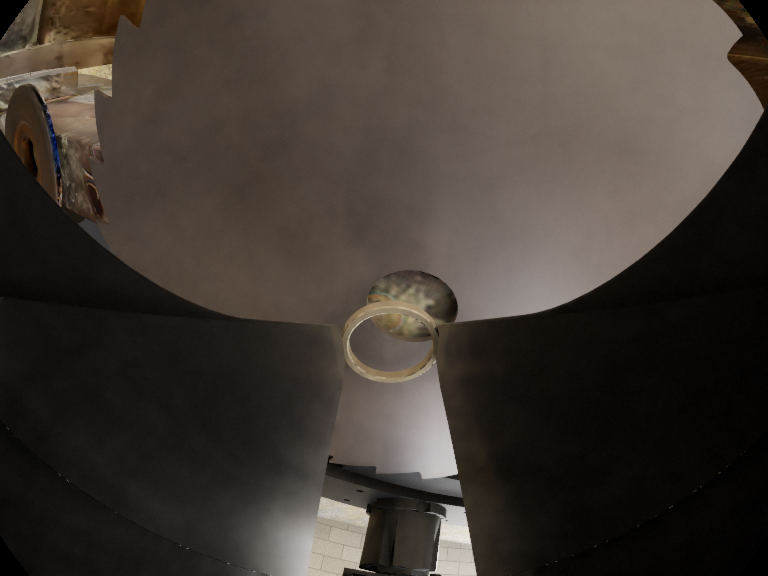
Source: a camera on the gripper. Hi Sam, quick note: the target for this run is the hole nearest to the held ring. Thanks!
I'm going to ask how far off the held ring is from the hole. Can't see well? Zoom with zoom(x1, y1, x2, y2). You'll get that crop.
zoom(300, 210, 510, 420)
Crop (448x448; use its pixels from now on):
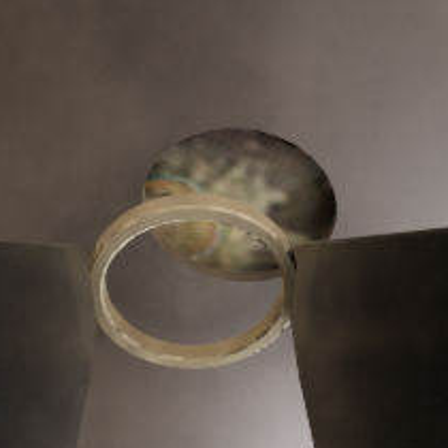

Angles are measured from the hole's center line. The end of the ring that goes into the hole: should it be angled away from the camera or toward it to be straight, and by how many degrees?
Toward the camera, 7°

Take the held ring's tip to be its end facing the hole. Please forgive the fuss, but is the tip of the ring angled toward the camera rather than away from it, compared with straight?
No

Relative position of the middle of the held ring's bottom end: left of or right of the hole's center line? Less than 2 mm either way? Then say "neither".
Left

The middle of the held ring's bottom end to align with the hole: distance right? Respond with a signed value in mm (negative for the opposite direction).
5.0

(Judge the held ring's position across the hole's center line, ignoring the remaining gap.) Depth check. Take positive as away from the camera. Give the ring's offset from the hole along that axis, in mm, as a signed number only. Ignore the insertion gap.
+3.8

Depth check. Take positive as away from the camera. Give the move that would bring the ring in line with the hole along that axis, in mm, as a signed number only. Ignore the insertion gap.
-3.8

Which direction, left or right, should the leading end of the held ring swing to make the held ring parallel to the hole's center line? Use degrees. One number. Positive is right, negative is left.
8

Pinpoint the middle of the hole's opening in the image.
(238, 212)

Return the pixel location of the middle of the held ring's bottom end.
(193, 281)

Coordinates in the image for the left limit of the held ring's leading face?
(88, 271)

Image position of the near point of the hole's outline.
(253, 129)

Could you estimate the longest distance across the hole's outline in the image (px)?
195 px

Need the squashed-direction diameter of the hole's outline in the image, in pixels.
152 px

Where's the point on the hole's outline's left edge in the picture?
(141, 195)

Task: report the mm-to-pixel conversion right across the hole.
6.4

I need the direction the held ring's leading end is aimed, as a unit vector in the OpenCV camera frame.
[0.01, -0.49, 0.87]

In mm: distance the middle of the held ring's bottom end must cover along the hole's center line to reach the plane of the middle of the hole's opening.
12.8 mm

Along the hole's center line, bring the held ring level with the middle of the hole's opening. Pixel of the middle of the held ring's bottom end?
(204, 225)
